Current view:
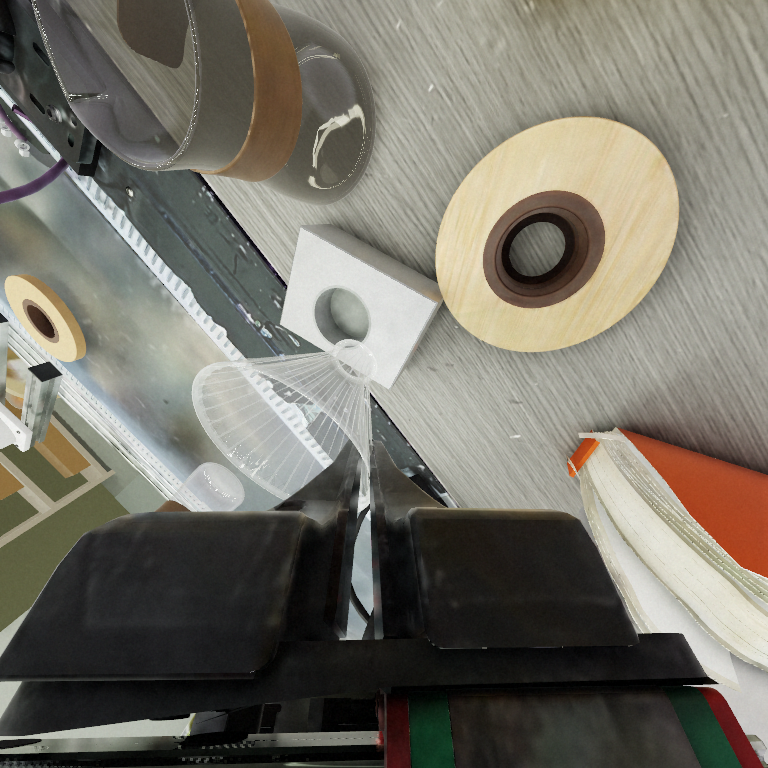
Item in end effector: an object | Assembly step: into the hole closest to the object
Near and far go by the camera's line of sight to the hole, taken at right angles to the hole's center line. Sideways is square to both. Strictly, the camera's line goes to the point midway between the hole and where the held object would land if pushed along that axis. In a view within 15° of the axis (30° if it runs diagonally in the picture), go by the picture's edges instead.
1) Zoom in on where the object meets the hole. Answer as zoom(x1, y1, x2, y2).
zoom(220, 250, 510, 540)
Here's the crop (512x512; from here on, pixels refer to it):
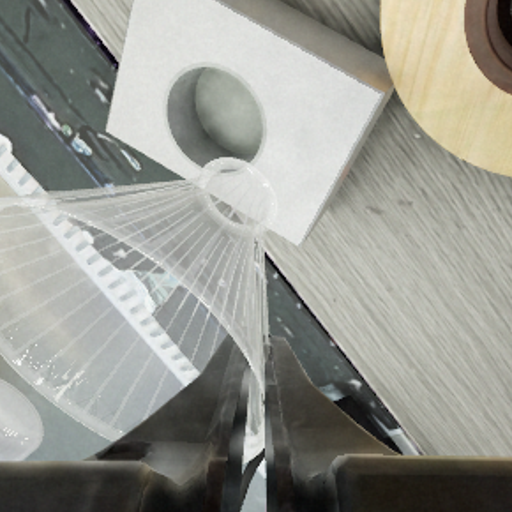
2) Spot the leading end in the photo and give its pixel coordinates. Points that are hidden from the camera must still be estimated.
[239, 196]
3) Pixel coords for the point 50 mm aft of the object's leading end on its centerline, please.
[167, 281]
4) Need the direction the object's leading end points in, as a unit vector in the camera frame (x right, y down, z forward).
[0.37, -0.58, 0.73]
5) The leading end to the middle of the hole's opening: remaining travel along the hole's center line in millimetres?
30 mm
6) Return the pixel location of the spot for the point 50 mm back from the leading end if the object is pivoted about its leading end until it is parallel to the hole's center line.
[166, 263]
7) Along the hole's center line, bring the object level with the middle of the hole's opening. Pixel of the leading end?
[270, 167]
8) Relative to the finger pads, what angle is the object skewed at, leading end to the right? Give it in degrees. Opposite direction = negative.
23
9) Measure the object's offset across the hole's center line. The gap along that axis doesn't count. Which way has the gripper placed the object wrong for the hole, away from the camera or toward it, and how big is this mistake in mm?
Toward the camera, 10 mm.
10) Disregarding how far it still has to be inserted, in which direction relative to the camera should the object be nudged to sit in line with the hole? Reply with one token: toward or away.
away
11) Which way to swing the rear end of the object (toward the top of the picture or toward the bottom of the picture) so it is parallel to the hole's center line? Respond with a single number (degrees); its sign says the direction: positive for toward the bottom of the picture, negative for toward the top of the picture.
-5
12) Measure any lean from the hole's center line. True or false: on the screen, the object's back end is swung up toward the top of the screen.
False
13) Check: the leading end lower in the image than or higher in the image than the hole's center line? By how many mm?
lower, 29 mm
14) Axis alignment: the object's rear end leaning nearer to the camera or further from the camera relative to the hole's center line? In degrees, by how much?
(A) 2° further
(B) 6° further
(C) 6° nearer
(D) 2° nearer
B
